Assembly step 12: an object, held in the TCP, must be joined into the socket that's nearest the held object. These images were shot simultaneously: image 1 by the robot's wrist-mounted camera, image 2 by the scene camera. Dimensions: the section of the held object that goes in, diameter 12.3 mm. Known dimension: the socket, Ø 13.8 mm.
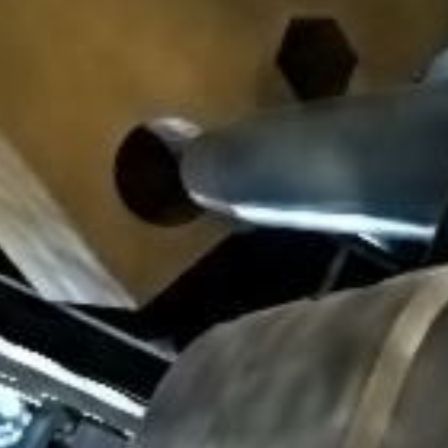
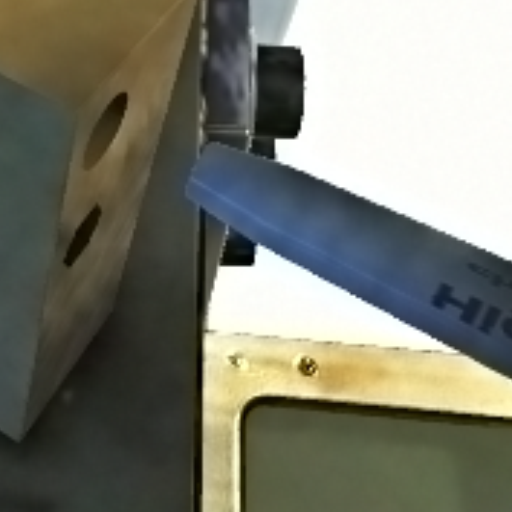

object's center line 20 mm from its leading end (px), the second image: (325, 230)
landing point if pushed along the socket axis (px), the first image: (157, 174)
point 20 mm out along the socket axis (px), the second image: (221, 191)
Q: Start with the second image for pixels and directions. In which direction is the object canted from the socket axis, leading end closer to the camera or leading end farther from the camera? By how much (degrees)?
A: 2° farther
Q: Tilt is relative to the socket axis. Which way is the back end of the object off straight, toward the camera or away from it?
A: Toward the camera, by 2°.
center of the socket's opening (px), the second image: (105, 131)
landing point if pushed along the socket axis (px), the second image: (109, 122)
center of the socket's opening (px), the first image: (169, 172)
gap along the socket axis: 15.5 mm
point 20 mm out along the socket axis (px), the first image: (251, 164)
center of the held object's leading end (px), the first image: (218, 168)
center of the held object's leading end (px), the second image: (198, 168)
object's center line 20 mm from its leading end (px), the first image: (309, 165)
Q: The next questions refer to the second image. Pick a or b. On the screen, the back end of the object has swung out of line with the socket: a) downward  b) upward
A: b
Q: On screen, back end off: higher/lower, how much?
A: Higher, 2°
